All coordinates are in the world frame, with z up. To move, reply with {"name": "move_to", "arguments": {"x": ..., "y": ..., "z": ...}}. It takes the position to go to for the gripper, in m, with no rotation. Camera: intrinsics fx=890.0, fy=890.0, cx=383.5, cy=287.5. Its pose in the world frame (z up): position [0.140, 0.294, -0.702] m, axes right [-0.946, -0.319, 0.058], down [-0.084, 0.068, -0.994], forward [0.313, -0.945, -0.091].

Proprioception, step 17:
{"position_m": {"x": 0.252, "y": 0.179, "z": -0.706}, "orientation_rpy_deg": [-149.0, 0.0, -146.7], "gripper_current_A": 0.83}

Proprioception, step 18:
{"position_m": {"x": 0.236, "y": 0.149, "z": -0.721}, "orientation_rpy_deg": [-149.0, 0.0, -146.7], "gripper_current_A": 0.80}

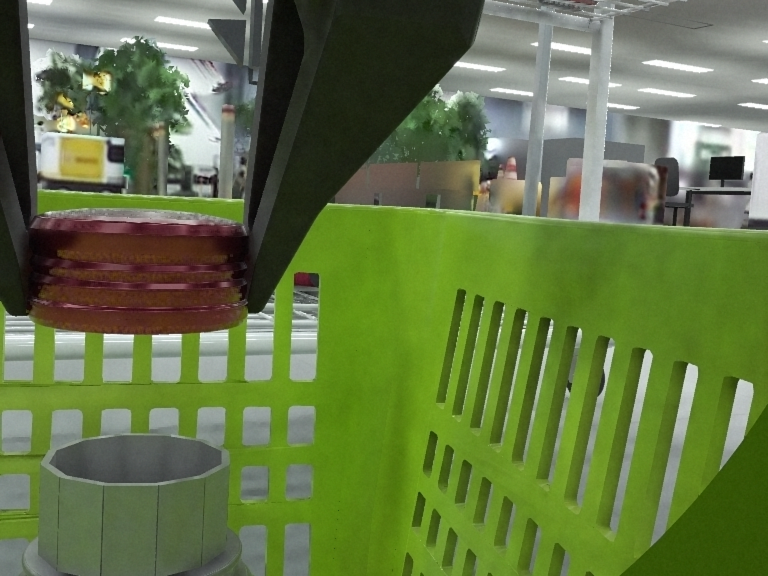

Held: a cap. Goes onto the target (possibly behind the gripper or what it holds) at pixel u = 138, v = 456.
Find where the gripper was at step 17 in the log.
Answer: {"x": 0.252, "y": 0.179, "z": -0.706}
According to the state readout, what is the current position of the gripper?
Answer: {"x": 0.236, "y": 0.149, "z": -0.721}
